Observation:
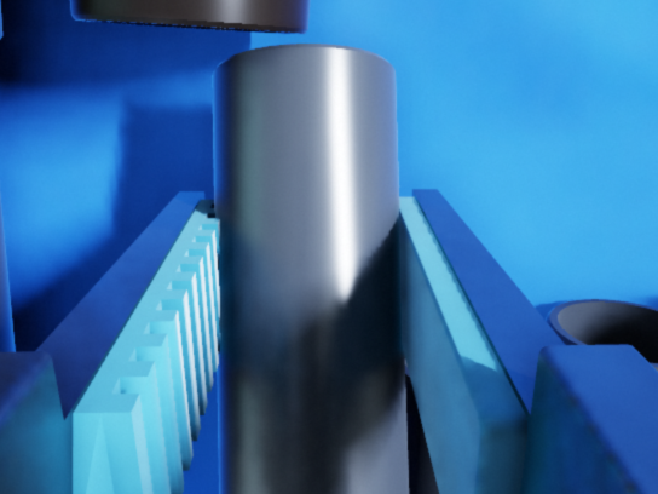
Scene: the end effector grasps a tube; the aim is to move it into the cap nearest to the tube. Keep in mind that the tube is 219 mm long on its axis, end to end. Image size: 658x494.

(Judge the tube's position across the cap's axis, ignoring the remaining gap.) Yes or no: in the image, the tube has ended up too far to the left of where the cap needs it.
No

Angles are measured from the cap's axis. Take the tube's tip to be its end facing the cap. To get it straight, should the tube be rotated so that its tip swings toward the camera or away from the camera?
Toward the camera

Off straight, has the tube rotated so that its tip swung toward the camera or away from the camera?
Away from the camera

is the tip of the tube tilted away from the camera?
yes

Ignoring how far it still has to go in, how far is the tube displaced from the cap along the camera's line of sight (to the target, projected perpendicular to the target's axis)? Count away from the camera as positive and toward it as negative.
+2.4 mm

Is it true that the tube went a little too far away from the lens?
Yes

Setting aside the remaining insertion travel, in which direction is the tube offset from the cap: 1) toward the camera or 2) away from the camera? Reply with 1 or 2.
2

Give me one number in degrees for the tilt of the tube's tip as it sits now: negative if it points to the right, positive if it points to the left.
+2.4°
